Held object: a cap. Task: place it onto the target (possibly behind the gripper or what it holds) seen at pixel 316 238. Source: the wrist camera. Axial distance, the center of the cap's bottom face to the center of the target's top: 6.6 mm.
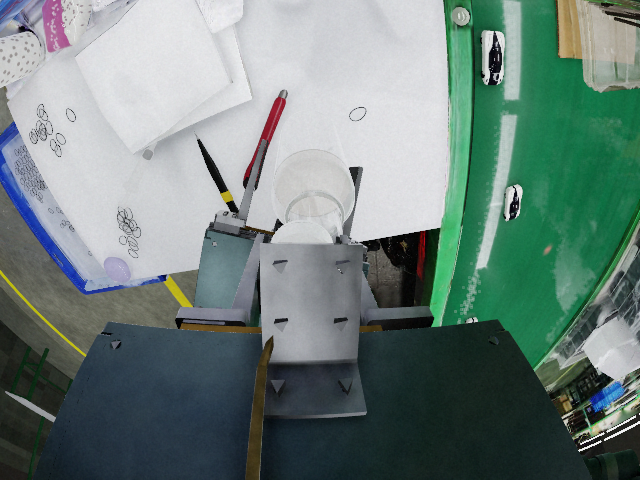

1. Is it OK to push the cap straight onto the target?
No. Swing the cap's back end 13° away from the camera, pivoting on its leading end. Shift the cap 9.3 mm right. Then push it straight on.
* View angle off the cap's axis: 29°
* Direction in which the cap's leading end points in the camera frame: [-0.07, -0.46, 0.89]
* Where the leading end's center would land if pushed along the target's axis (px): (301, 241)
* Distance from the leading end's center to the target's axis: 9.5 mm
